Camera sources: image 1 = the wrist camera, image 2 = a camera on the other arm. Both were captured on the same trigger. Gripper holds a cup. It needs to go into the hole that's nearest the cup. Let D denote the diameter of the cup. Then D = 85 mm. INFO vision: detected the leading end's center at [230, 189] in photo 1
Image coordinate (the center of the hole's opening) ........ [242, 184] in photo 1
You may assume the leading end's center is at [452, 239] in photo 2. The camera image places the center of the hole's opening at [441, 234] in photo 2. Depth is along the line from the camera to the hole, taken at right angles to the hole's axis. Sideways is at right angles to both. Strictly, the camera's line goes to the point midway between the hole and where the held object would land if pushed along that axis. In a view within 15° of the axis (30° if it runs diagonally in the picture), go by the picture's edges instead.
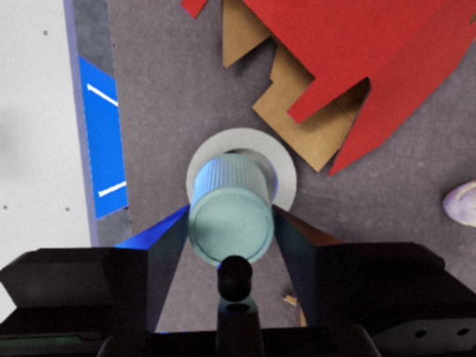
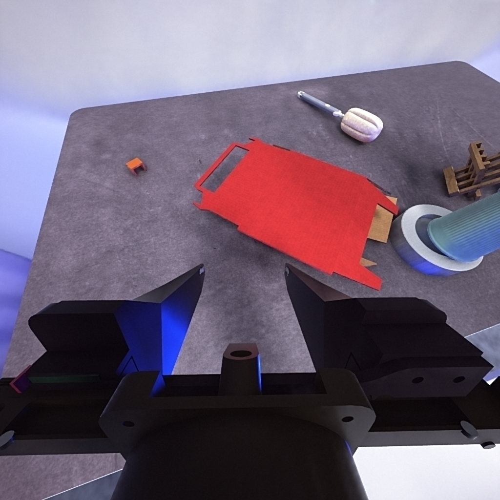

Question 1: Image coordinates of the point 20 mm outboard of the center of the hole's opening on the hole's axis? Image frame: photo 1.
[243, 187]
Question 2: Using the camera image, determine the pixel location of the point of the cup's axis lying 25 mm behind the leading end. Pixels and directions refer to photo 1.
[230, 195]
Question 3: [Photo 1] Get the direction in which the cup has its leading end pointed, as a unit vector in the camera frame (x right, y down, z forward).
[-0.04, -0.18, 0.98]
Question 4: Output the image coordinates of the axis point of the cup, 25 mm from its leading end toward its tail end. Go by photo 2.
[470, 231]
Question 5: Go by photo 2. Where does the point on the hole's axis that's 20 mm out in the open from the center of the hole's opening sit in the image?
[453, 228]
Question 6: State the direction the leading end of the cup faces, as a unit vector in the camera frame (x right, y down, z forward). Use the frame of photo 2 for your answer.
[-0.07, 0.44, 0.90]
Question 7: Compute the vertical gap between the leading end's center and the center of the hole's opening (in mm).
5.2
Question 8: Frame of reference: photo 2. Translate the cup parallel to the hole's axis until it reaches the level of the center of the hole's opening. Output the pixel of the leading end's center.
[449, 240]
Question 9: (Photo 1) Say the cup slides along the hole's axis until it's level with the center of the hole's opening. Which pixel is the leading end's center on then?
[230, 188]
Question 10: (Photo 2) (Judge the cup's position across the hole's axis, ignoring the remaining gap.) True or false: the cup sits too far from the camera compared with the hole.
True
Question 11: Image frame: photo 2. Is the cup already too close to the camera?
No
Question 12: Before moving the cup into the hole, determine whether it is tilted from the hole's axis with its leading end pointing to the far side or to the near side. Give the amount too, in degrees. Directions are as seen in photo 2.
4 degrees to the near side
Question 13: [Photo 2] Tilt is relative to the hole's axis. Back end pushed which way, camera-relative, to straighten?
Toward the camera.
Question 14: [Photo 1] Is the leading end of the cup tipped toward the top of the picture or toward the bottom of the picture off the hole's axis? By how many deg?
4 degrees up
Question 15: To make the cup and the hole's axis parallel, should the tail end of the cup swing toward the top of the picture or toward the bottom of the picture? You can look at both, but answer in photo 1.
up
